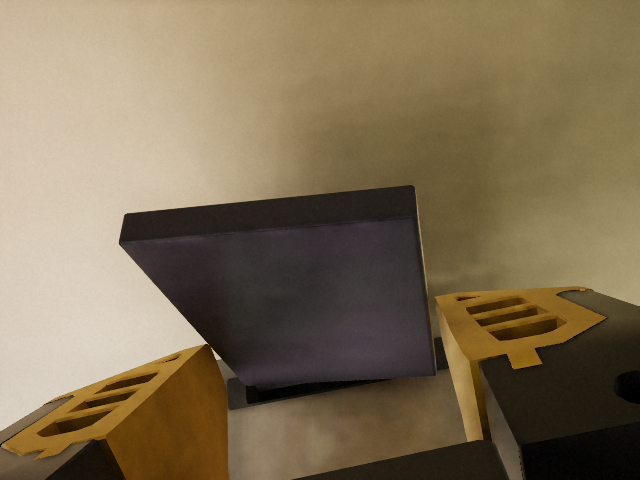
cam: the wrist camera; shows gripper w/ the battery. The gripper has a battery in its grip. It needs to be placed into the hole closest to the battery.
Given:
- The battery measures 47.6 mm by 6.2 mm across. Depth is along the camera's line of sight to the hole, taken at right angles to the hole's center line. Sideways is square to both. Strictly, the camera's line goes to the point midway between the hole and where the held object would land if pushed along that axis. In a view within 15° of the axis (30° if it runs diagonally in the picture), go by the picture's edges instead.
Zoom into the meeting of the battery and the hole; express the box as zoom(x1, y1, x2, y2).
zoom(150, 110, 520, 480)
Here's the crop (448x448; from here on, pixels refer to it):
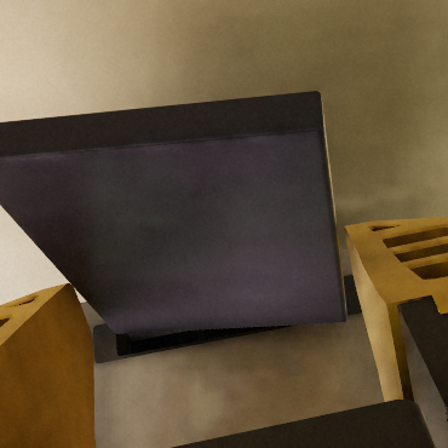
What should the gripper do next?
Roll the battery 8.2° counterclockwise, as seen from its back end. Then slide it straight in.
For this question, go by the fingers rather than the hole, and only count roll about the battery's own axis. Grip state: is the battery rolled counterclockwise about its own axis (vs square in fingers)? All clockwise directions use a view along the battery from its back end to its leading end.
No
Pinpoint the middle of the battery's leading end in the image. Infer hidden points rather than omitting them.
(228, 314)
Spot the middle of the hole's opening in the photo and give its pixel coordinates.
(228, 318)
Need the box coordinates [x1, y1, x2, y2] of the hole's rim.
[115, 280, 347, 356]
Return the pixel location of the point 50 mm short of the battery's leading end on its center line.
(172, 201)
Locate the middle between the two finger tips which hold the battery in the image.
(216, 289)
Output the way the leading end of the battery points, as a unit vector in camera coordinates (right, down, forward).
[0.19, 0.51, 0.84]
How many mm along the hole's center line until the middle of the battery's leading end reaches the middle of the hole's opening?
2.9 mm
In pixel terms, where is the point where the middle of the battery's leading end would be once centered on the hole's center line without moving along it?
(225, 313)
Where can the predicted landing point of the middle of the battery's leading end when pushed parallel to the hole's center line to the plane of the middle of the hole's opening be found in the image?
(230, 319)
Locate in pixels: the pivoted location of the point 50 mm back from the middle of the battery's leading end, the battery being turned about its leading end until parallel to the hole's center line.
(170, 203)
